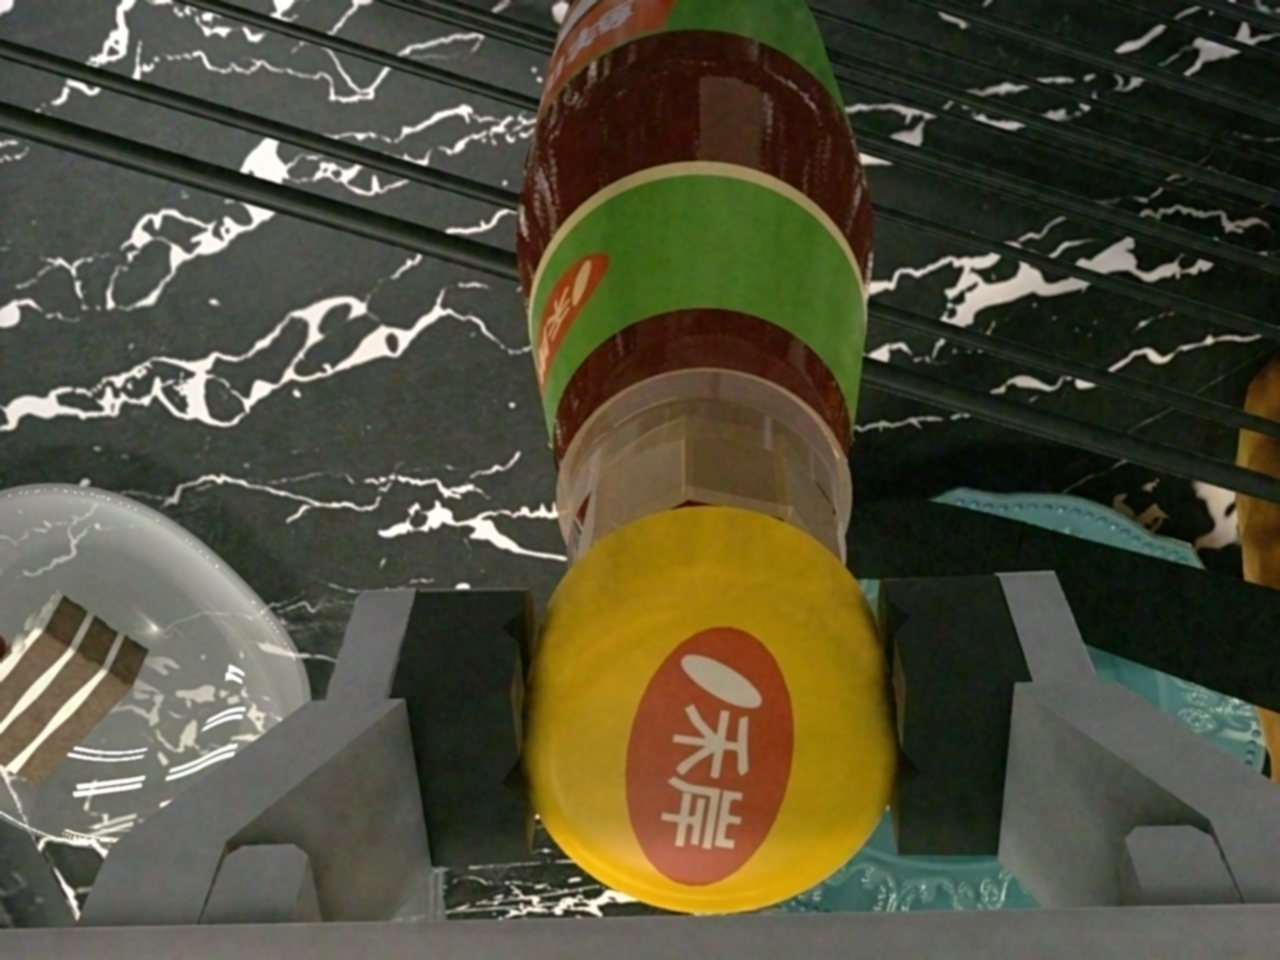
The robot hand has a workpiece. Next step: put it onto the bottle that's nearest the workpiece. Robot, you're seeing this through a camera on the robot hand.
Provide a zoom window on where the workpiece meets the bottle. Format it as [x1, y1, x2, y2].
[350, 350, 910, 910]
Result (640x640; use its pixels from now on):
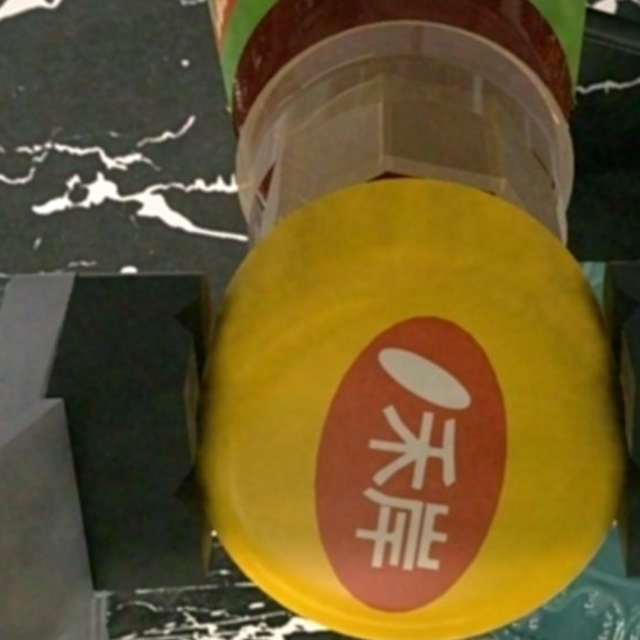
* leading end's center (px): (409, 363)
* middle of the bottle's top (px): (408, 289)
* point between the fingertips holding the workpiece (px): (406, 326)
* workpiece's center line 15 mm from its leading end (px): (410, 454)
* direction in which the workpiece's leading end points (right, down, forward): [0.03, -0.31, 0.95]
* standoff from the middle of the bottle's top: 7.3 mm
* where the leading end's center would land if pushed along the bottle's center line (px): (407, 309)
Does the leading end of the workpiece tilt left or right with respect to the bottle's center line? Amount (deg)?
0°
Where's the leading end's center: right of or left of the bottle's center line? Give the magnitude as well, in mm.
left, 0.2 mm
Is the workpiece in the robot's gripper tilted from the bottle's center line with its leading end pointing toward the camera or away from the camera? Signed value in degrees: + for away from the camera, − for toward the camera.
12
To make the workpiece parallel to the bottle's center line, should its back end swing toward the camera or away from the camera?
away
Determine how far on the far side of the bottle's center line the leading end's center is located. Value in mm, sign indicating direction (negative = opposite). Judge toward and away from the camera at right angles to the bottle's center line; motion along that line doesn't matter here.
2.0
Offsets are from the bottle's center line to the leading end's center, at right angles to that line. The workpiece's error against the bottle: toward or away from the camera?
Away
